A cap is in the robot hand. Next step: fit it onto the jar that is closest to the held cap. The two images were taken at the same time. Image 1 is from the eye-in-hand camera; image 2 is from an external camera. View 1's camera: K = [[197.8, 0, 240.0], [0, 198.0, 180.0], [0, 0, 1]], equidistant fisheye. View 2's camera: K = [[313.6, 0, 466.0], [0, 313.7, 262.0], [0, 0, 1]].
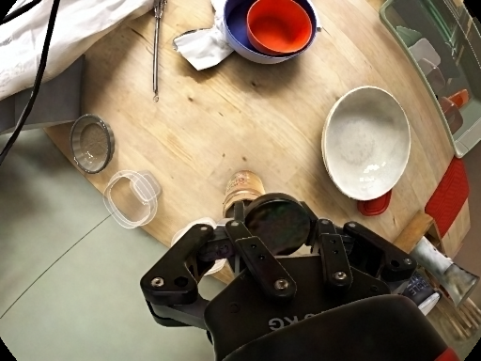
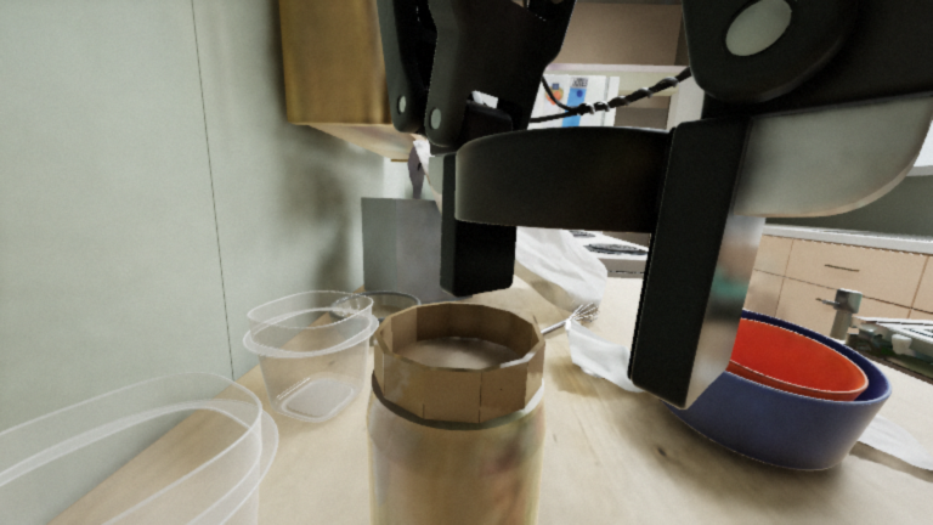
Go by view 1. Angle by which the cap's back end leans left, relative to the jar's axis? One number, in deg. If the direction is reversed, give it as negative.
1

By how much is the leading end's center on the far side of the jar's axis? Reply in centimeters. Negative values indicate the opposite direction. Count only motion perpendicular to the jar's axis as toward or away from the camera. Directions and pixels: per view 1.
-0.8

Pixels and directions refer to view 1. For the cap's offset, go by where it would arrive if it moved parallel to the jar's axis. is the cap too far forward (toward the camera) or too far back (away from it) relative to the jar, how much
too far forward, 8 mm

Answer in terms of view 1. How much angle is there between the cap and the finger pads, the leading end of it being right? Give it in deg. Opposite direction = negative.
2
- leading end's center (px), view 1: (274, 221)
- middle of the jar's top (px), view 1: (246, 219)
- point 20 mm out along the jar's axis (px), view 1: (247, 231)
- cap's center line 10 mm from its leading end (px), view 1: (276, 228)
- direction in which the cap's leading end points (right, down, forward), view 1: [0.00, -0.29, 0.96]
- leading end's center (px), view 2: (566, 225)
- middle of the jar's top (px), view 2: (461, 328)
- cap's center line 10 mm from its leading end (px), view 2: (570, 177)
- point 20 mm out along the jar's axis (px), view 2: (464, 250)
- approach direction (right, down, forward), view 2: [-0.03, 0.98, 0.20]
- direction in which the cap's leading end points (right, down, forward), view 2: [-0.02, 0.98, 0.19]
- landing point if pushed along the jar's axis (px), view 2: (554, 344)
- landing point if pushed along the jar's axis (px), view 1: (269, 206)

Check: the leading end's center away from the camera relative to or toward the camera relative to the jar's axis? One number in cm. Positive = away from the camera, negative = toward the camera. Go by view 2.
-0.4

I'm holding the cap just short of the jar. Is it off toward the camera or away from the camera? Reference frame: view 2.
It's off toward the camera.
